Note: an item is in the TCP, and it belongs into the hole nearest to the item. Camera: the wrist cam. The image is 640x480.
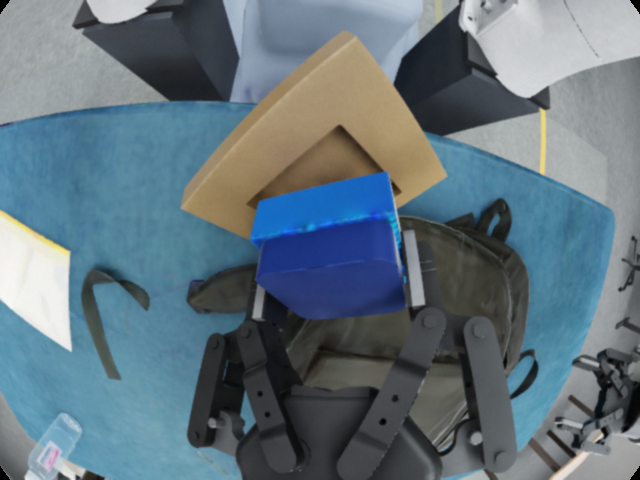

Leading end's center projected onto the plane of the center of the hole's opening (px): x=330, y=196
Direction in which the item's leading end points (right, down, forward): [0.05, -0.83, 0.56]
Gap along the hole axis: 22.4 mm
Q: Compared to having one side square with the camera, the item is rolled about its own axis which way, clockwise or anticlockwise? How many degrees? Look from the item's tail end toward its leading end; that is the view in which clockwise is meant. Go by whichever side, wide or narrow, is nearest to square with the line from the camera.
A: 18° anticlockwise
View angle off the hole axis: 46°
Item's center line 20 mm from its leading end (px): x=338, y=258
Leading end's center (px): x=339, y=225
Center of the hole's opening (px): x=328, y=196
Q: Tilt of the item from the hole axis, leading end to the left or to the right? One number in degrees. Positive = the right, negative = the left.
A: 14
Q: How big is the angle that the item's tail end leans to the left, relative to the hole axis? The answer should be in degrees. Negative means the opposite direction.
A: 14
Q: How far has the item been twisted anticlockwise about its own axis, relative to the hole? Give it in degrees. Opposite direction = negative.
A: -19
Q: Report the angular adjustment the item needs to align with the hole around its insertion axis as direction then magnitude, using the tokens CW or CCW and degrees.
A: CCW 19
